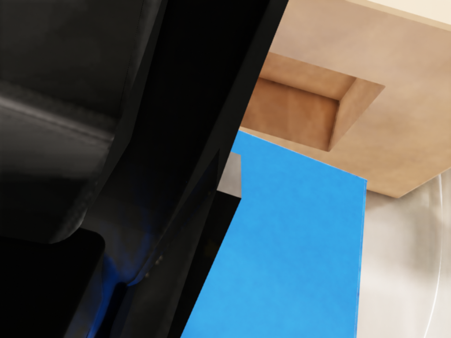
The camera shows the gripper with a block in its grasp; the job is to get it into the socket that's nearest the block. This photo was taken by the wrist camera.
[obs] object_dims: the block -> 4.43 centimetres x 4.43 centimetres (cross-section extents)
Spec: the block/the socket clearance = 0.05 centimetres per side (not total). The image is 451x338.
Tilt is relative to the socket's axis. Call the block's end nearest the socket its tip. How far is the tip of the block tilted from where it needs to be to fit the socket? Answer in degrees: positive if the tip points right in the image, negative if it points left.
-3°
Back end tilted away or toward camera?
toward
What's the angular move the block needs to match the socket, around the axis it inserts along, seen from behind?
12 degrees counterclockwise
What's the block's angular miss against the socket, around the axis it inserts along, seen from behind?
12 degrees clockwise
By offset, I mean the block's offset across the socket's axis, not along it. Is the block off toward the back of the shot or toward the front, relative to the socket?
Toward the back
